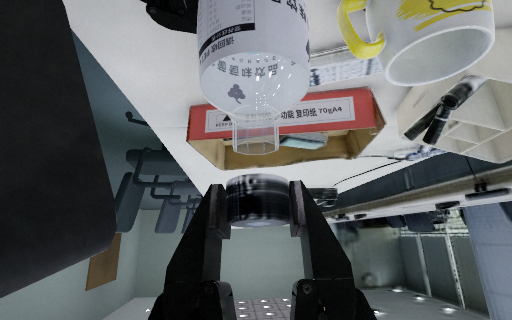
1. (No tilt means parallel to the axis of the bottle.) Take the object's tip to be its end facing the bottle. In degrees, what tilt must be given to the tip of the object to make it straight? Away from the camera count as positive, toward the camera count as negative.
-6°
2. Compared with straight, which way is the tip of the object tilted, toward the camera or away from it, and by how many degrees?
Away from the camera, 6°
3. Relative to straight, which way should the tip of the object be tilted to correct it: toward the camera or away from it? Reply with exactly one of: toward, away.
toward
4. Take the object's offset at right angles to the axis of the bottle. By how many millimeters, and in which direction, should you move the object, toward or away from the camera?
3.9 mm away from the camera
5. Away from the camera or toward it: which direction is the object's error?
Toward the camera.
